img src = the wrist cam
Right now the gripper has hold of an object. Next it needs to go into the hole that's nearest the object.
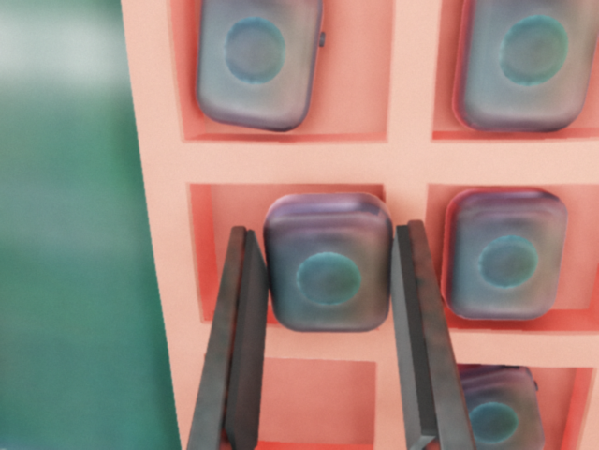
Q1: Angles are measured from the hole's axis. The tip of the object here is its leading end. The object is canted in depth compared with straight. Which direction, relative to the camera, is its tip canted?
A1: Toward the camera
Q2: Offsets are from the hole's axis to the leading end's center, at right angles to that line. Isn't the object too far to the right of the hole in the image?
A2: Yes
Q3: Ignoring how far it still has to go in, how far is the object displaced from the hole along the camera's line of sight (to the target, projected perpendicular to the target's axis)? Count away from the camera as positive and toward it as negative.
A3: -7.4 mm
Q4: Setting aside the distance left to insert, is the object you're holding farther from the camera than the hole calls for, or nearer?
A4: Nearer
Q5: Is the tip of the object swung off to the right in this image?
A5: No.
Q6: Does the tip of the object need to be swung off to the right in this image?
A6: Yes.
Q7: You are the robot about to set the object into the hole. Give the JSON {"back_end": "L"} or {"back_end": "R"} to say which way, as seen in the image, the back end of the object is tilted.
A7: {"back_end": "R"}
